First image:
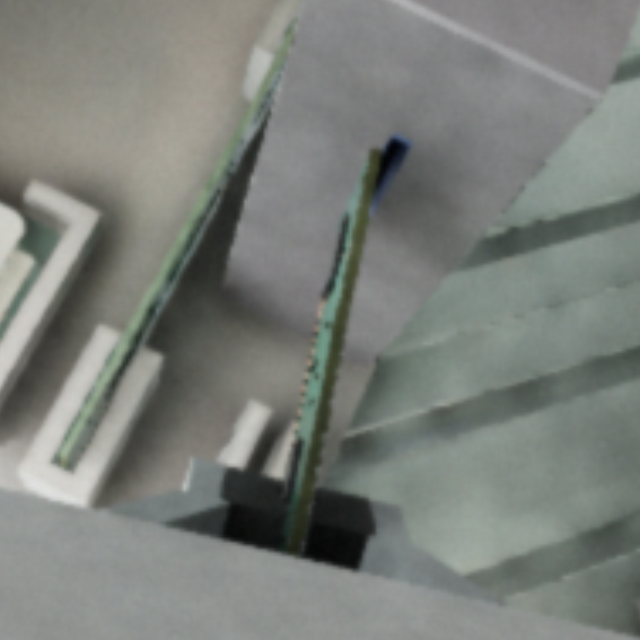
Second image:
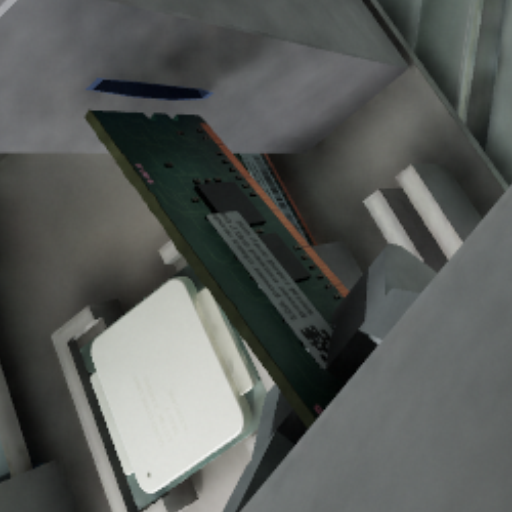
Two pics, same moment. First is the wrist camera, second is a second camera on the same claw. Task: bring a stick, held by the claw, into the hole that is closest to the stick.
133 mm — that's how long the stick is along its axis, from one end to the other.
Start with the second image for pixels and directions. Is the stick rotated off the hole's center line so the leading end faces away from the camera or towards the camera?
away
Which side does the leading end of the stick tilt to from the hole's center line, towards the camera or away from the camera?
away
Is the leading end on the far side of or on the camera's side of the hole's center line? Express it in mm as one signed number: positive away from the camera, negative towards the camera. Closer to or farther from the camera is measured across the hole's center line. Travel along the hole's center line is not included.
-1
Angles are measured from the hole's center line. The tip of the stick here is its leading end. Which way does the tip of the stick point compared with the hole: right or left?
Left
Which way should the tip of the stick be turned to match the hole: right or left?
Right
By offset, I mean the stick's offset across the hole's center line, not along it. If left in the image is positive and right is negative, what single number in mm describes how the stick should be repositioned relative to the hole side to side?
-3 mm
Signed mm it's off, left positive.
3 mm
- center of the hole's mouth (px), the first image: (375, 183)
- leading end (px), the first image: (357, 191)
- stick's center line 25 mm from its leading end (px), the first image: (327, 335)
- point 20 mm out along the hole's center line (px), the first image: (327, 285)
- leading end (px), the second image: (147, 115)
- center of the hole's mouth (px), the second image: (155, 91)
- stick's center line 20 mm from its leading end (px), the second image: (209, 194)
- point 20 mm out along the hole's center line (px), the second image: (201, 183)
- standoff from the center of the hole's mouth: 4 mm
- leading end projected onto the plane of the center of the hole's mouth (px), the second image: (138, 97)
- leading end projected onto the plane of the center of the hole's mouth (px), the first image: (367, 170)
